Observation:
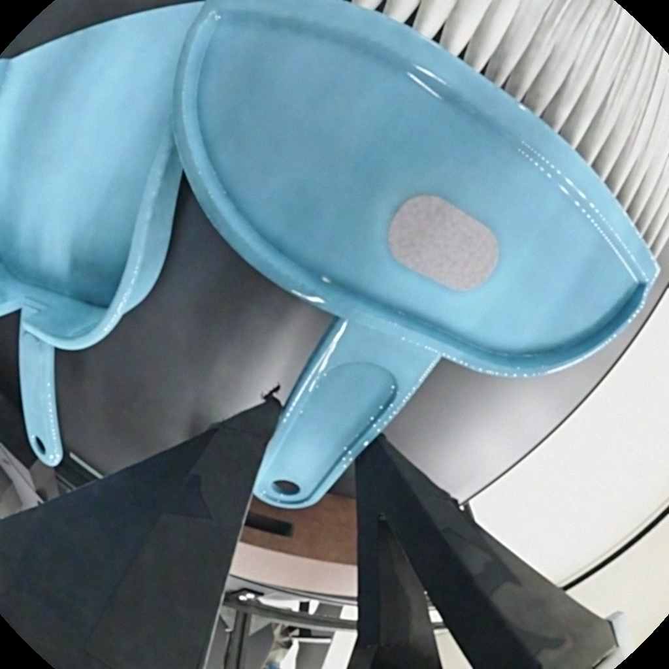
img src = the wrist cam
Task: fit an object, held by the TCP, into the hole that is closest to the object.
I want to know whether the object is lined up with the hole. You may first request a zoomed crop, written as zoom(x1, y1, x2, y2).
zoom(140, 230, 490, 580)
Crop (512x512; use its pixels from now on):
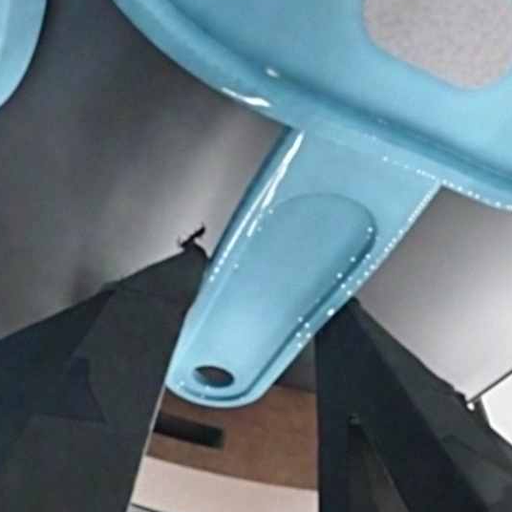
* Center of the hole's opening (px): [178, 428]
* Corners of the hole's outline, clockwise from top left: [138, 404], [222, 429], [219, 450], [132, 425]
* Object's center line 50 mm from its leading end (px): [275, 288]
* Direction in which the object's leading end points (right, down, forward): [-0.44, 0.77, 0.46]
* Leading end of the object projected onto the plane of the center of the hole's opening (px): [178, 428]
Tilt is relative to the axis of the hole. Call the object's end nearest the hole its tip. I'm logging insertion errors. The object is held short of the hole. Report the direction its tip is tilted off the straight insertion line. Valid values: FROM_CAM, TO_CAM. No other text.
FROM_CAM
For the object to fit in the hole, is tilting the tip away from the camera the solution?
No
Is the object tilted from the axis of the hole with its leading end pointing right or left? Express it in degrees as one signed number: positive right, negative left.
-5
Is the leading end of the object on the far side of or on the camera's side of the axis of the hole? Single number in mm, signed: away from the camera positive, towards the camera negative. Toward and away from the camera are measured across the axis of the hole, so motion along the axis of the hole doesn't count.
0
